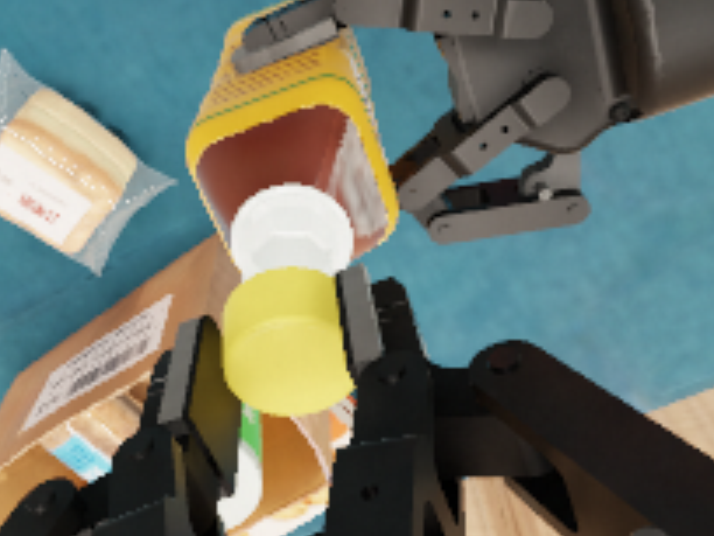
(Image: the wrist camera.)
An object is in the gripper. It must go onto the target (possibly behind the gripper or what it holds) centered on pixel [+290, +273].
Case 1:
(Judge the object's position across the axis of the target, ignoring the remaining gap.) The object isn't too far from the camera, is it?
Yes, it is.

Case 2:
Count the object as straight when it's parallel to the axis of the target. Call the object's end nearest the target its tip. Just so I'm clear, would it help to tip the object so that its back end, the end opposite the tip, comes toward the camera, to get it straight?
Yes

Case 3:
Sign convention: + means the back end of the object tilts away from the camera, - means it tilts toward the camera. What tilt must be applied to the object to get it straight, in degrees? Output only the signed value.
-9
